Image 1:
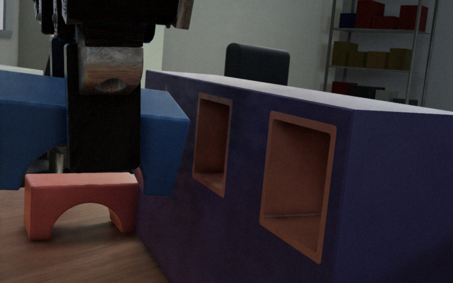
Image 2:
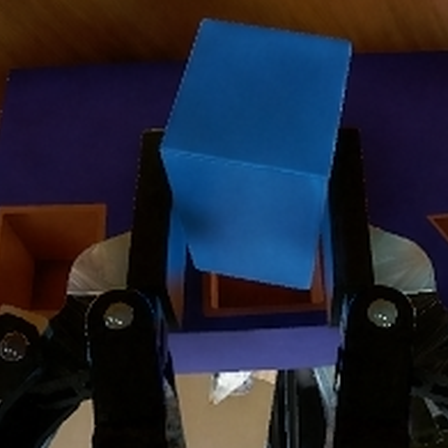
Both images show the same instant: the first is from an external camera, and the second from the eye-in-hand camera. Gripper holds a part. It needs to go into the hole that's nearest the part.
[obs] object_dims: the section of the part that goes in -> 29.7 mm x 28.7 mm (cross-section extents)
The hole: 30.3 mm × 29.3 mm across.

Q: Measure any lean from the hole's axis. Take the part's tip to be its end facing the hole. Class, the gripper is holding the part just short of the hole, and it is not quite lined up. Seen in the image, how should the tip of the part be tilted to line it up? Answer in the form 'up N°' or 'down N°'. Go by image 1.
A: up 4°
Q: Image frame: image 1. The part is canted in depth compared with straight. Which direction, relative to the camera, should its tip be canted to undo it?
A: Toward the camera
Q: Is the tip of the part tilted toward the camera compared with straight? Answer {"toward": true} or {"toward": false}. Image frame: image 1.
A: {"toward": false}
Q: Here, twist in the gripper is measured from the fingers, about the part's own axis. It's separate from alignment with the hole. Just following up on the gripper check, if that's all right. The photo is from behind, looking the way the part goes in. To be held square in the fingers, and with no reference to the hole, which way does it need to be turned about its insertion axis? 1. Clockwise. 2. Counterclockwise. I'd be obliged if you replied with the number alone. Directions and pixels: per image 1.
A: 2
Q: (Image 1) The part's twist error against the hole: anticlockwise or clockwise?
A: The twist error is clockwise.
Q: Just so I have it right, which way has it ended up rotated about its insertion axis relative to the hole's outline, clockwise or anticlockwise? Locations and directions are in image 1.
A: Clockwise
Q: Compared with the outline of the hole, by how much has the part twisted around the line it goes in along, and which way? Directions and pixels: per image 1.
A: Clockwise, 15°.
